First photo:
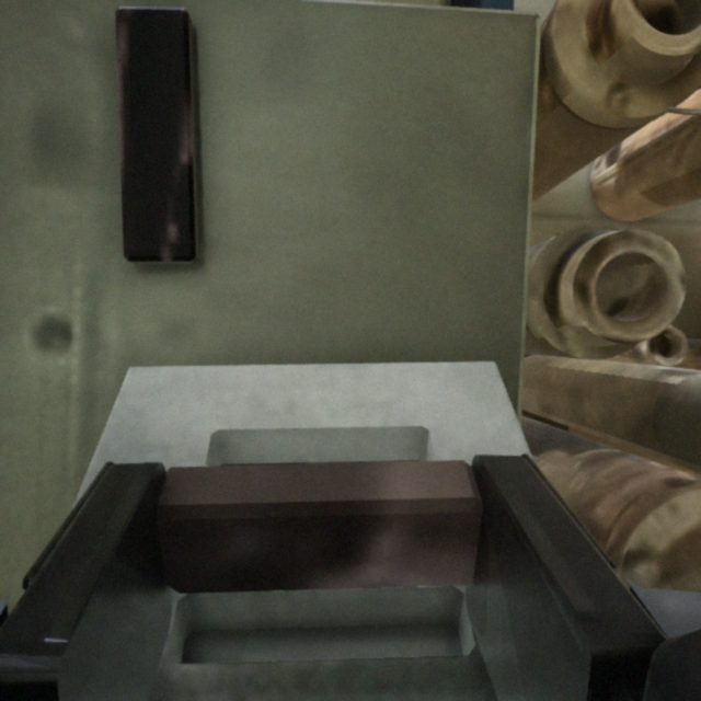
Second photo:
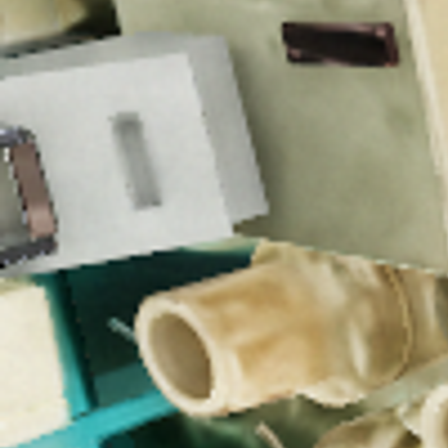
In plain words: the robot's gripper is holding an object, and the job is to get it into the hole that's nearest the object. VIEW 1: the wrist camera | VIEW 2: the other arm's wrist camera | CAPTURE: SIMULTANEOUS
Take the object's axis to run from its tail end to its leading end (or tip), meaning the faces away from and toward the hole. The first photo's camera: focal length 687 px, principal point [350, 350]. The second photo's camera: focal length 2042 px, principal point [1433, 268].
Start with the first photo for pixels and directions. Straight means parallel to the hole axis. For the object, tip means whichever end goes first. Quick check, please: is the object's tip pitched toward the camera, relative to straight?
Yes
